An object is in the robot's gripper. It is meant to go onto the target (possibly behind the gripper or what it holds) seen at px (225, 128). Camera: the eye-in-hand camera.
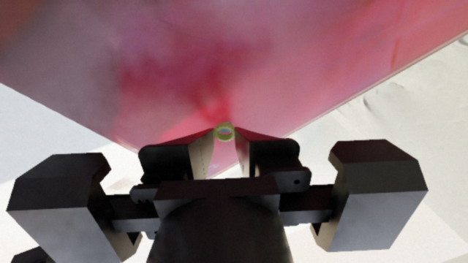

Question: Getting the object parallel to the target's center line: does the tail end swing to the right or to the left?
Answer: right
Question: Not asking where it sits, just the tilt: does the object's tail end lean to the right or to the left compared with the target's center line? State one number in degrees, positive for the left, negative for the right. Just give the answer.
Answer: 13
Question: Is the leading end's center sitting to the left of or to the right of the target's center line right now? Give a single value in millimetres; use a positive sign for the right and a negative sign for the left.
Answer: -1
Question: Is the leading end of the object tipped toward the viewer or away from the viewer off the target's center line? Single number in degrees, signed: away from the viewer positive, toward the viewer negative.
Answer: 5
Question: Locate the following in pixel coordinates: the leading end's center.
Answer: (224, 129)
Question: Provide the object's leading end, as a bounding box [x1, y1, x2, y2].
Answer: [214, 121, 235, 137]
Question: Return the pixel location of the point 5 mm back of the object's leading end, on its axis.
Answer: (224, 133)
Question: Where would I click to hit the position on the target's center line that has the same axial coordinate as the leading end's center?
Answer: (226, 130)
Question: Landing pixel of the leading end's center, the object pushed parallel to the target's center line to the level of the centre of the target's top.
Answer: (223, 127)
